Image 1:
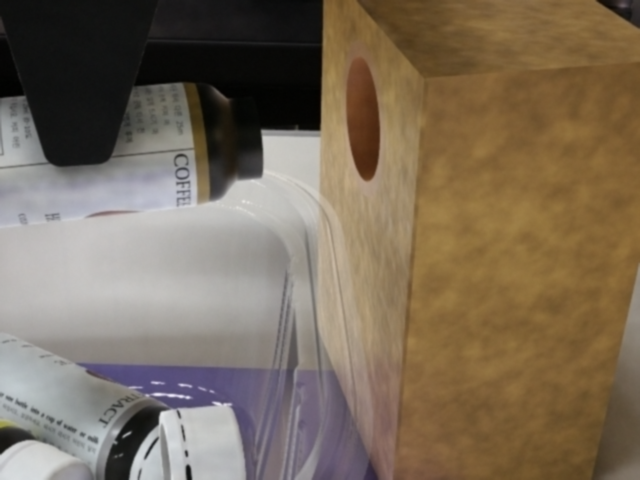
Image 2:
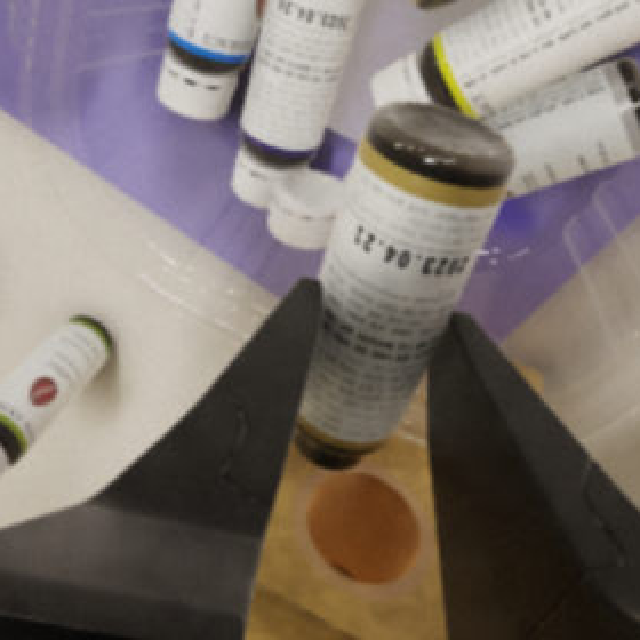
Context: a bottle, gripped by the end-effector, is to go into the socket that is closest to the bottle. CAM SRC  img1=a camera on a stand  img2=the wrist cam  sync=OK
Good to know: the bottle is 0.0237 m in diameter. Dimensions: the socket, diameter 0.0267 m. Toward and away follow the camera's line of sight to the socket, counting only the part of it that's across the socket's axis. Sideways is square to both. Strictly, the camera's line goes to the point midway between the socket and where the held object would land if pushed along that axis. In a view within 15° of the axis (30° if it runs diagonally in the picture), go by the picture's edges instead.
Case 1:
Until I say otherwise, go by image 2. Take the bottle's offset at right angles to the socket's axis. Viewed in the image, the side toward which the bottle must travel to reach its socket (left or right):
Right
